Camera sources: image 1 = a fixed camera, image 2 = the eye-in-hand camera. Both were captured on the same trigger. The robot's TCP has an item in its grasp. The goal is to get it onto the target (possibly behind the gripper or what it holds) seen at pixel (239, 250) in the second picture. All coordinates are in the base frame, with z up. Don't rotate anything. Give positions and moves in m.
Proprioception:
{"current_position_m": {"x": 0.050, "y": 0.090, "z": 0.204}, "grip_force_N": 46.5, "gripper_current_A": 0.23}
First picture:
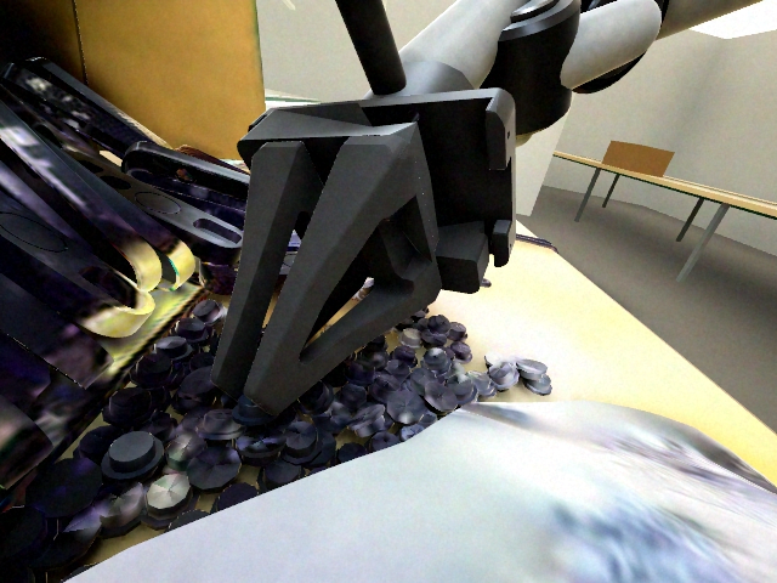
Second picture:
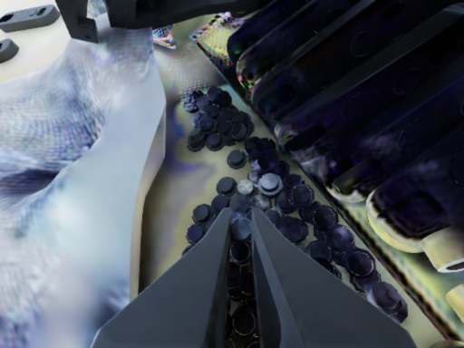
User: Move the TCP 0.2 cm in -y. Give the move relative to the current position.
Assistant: {"x": 0.000, "y": -0.002, "z": 0.000}
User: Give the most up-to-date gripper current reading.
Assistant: 0.23 A
